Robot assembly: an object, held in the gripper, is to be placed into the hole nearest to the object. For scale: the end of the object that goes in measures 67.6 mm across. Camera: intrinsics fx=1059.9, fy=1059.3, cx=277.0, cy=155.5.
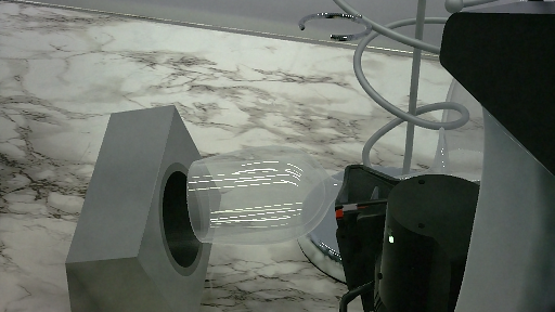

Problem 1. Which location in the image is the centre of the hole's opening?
[182, 219]
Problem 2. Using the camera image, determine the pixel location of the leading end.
[198, 201]
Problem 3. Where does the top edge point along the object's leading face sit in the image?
[194, 161]
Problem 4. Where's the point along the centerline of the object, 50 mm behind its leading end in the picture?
[266, 195]
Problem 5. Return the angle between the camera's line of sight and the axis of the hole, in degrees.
68°
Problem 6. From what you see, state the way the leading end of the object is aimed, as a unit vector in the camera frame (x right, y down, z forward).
[-0.97, 0.10, 0.20]
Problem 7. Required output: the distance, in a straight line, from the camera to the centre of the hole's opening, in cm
77.1 cm
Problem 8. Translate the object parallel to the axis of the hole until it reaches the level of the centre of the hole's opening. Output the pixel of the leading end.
[181, 203]
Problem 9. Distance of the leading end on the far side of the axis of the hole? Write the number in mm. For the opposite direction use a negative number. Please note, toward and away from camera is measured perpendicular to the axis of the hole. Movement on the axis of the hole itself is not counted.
1.4
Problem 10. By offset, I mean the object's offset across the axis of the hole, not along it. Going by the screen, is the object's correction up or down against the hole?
The correction is down on the screen.
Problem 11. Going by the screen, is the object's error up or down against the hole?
The error is up on the screen.
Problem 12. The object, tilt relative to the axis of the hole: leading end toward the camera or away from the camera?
Toward
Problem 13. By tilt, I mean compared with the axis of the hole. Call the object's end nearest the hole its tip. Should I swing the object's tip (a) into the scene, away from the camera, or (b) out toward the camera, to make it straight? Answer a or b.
a
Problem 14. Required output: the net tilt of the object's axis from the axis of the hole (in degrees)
5°
